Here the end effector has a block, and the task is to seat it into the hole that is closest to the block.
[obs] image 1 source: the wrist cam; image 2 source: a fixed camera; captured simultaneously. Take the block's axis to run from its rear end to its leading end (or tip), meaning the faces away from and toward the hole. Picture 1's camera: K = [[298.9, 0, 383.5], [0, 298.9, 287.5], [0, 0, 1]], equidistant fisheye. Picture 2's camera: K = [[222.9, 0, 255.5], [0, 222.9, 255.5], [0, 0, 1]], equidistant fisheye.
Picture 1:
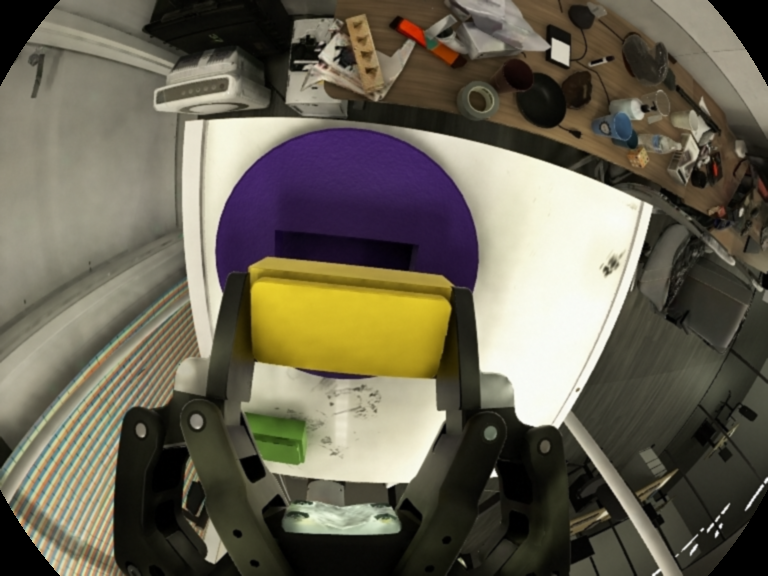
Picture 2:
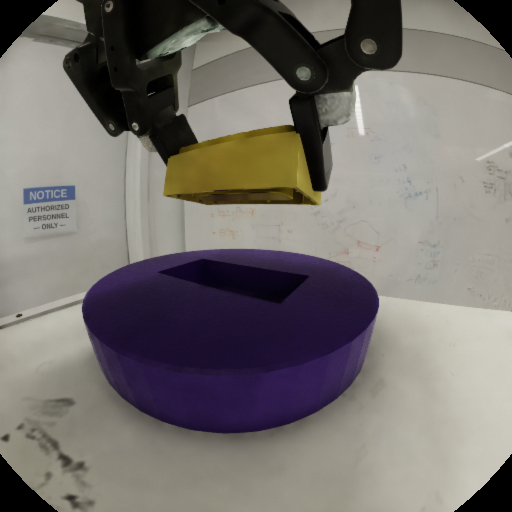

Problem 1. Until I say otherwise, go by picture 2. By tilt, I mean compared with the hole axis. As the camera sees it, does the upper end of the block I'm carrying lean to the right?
Yes
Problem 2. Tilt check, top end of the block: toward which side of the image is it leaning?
Right
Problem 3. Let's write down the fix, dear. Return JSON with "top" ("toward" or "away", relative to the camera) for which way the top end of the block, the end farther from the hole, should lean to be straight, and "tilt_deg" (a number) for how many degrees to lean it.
{"top": "toward", "tilt_deg": 7}
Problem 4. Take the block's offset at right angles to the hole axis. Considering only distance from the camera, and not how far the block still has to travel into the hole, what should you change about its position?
Move it farther from the camera
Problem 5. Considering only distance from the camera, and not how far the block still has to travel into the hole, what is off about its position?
It is too close to the camera
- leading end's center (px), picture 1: (350, 308)
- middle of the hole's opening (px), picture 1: (343, 272)
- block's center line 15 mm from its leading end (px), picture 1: (348, 323)
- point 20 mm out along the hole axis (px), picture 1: (339, 289)
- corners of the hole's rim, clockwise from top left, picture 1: (275, 230), (419, 244), (406, 311), (274, 298)
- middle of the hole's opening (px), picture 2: (229, 274)
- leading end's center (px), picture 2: (237, 198)
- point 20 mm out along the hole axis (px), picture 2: (228, 231)
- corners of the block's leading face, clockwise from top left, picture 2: (162, 195), (296, 186), (320, 205), (207, 205)
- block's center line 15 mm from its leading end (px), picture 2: (241, 165)
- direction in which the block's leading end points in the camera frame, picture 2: [-0.08, 0.99, 0.08]
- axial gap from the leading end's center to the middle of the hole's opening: 34.9 mm
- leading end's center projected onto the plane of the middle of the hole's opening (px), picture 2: (238, 276)
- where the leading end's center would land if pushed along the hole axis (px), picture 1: (354, 273)
